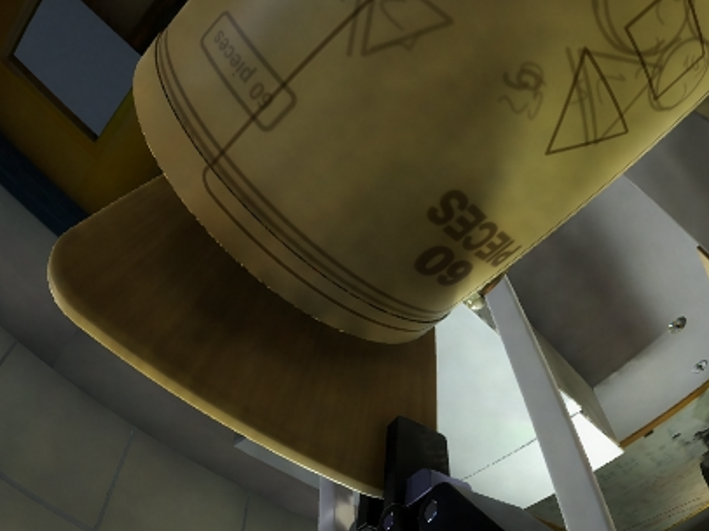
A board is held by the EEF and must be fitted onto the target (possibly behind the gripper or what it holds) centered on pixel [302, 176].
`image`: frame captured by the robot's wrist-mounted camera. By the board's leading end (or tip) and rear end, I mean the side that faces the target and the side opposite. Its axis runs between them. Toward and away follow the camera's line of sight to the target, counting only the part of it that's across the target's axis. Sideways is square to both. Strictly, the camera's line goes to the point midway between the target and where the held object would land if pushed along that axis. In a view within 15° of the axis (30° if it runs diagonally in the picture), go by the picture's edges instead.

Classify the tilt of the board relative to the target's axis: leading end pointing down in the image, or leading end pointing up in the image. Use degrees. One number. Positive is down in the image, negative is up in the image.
-13.4
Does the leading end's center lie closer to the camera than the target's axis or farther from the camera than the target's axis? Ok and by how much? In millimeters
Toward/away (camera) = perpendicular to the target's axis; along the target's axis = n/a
Hard to tell from this view: probably between 3.0 mm farther and 13.0 mm farther. I'd look again from closer, or from another side.
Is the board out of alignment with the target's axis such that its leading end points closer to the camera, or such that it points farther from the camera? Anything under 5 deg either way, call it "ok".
ok
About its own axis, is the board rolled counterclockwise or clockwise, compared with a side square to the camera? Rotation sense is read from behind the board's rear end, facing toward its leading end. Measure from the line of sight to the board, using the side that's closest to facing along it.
clockwise
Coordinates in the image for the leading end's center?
[313, 236]
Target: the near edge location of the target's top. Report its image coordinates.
[211, 242]
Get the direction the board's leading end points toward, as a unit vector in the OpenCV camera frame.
[0.54, -0.76, -0.37]
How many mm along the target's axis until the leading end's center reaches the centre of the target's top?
21.2 mm
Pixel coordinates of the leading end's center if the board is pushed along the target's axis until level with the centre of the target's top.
[342, 209]
